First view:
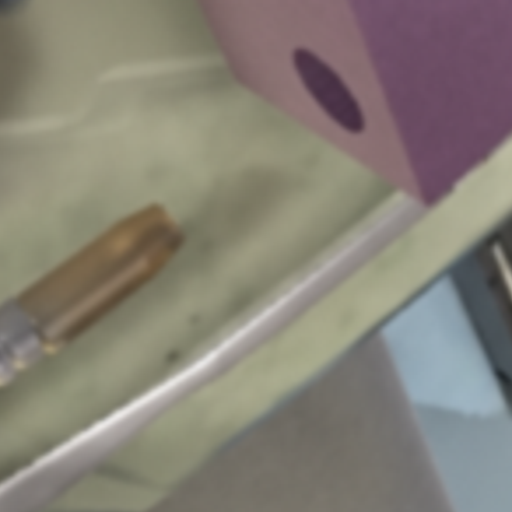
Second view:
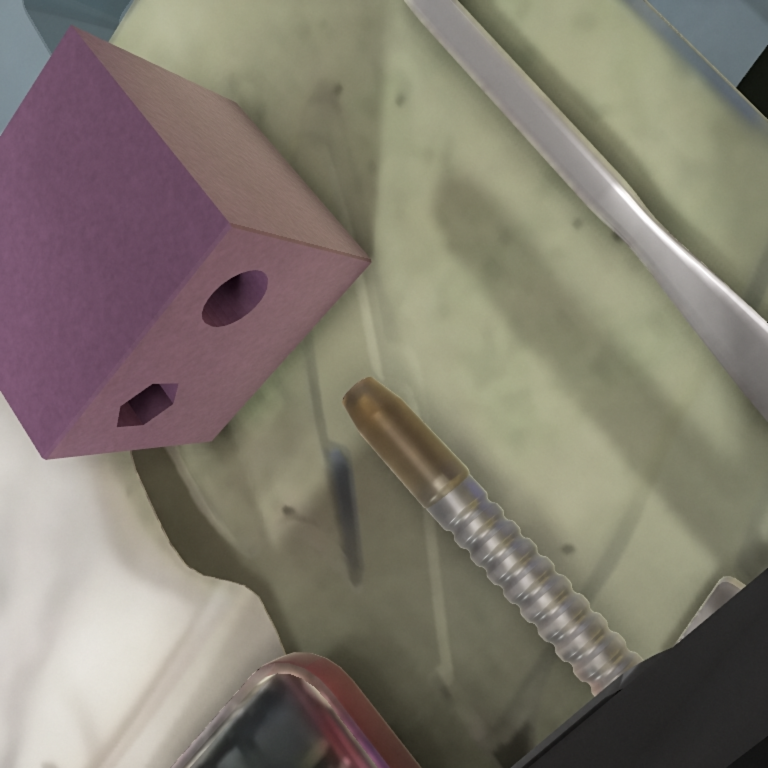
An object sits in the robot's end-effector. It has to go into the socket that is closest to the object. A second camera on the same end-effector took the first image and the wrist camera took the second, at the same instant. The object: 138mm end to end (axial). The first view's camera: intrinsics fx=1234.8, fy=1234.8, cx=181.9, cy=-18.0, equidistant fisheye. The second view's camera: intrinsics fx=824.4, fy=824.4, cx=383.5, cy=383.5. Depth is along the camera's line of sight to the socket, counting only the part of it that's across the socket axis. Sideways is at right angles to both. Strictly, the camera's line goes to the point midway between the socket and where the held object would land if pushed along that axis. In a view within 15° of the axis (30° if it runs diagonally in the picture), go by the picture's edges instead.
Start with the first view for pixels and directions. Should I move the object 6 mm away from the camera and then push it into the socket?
Not yet. That move goes the wrong way. Swing the object's rear end 4 degrees towards the camera, pivoting on its leading end. Shift the object 6 mm towards the camera. Then push it straight in.
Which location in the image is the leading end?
(172, 219)
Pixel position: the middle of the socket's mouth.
(327, 90)
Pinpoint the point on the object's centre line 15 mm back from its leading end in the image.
(69, 300)
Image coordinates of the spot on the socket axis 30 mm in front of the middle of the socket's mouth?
(123, 254)
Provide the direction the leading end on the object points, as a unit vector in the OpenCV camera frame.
[0.78, -0.59, 0.22]
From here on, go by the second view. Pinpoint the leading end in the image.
(355, 388)
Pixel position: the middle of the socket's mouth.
(236, 299)
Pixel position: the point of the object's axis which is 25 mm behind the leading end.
(473, 518)
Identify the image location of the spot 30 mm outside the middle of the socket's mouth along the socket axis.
(353, 451)
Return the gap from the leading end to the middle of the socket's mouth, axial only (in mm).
22
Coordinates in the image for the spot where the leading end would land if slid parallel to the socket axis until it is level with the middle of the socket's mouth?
(270, 281)
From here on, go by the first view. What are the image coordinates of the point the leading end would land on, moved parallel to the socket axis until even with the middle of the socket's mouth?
(317, 103)
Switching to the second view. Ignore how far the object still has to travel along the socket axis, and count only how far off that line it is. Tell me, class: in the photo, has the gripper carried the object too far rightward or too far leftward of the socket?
It has carried it too far rightward.
